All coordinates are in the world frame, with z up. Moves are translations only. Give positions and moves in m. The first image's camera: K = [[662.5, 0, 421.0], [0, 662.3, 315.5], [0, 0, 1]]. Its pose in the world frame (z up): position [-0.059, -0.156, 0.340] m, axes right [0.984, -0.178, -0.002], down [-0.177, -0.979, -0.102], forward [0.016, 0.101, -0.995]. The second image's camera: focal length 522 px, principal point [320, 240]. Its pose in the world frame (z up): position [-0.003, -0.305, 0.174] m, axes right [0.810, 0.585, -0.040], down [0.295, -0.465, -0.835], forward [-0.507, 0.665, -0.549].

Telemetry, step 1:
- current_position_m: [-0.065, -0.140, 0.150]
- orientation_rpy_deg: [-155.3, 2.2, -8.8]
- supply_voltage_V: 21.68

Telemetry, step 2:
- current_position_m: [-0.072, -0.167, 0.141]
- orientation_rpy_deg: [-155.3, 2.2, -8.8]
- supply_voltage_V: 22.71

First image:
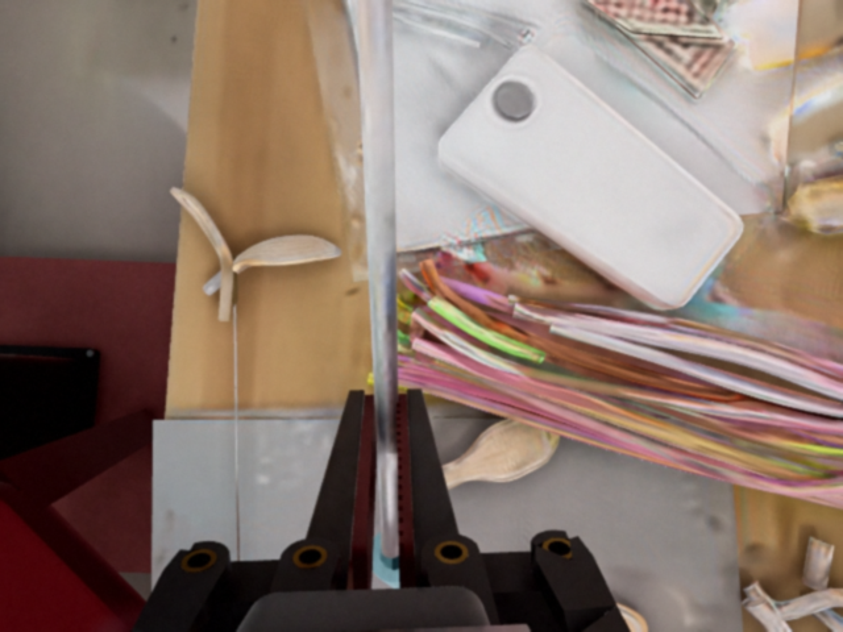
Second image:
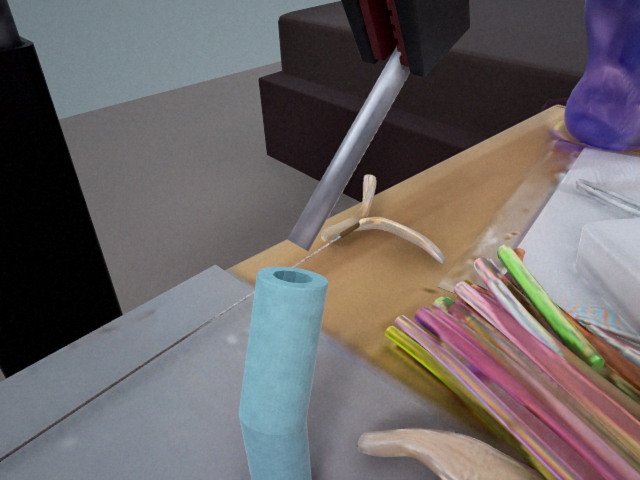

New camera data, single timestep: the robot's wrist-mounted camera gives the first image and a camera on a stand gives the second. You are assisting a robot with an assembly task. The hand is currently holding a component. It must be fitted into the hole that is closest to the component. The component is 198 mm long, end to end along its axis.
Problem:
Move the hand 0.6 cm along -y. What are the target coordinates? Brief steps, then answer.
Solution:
Now at [-0.072, -0.167, 0.141]
Move by [0.000, -0.006, 0.000]
x: -0.072 + 0.000 = -0.072
y: -0.167 - 0.006 = -0.173
z: 0.141 + 0.000 = 0.141
Answer: [-0.072, -0.173, 0.141]
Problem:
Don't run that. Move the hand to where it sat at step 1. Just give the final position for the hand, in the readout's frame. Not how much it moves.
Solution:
[-0.065, -0.140, 0.150]
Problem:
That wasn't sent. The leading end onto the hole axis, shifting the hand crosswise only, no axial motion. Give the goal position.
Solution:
[-0.072, -0.167, 0.141]
